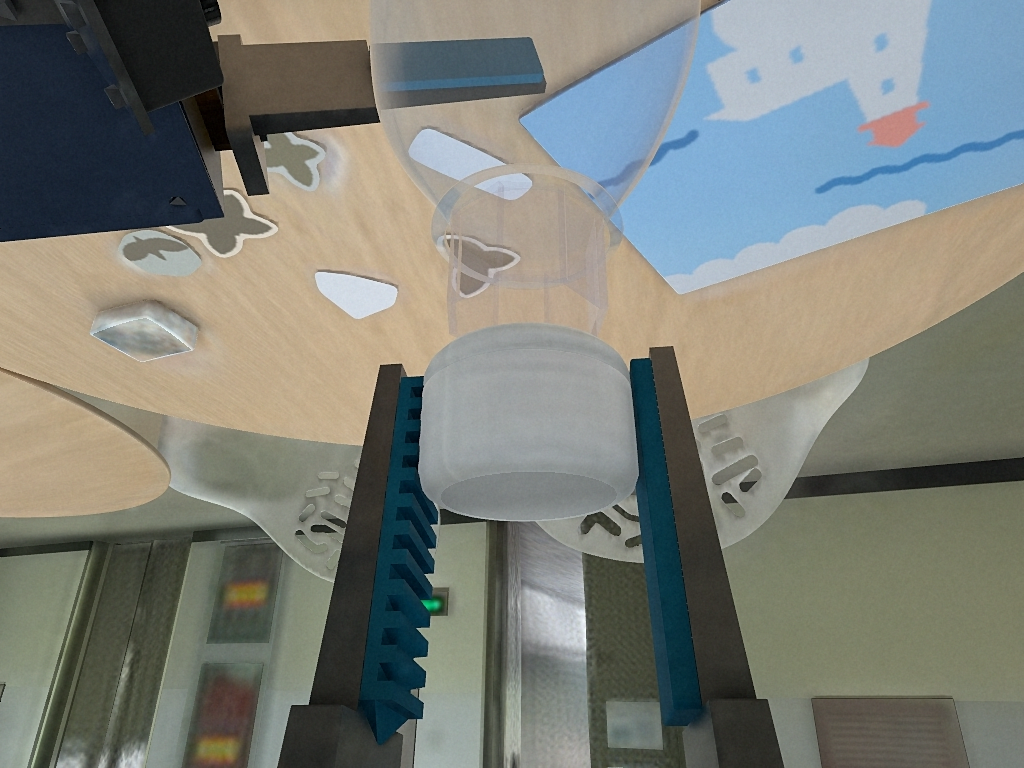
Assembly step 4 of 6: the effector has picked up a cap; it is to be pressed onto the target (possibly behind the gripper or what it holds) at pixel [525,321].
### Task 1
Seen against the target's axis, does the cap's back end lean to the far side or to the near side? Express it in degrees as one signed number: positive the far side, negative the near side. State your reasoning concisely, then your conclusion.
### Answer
If it were straight, the cap would be seen about 64° from end-on
It's seen about 63° from end-on
Its back end leans 64 - 63 = 1° to the near side, so its leading end points to the far side
Answer: -1

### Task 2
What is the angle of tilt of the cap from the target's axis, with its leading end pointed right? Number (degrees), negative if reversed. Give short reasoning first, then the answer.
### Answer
Leading end at x=526, y=368
20 mm back along its center line: x=528, y=487
If it were straight, that would be at x=525, y=487
The difference has a component of 2.5 px right
At about 6.67 px/mm, that's 2.5 / 6.67 = 0.4 mm
Its back end leans asin(0.4 / 20) = 1° that way, so its leading end points left
Answer: -1

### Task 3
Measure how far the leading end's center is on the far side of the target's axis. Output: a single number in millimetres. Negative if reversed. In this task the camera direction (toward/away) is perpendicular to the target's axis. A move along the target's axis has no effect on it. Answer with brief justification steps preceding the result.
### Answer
Leading end at x=526, y=368, target at x=525, y=321
Gap along the axis ≈ 7.8 mm
Pushed straight on, it lands at x=526, y=326
Its miss has a component of 5.9 px to the far side
Scale that way ≈ 3.03 px/mm
Offset = 5.9 / 3.03 = 1.9 mm
Answer: 1.9

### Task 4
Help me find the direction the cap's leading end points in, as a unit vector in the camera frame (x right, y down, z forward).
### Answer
[-0.01, -0.90, 0.43]
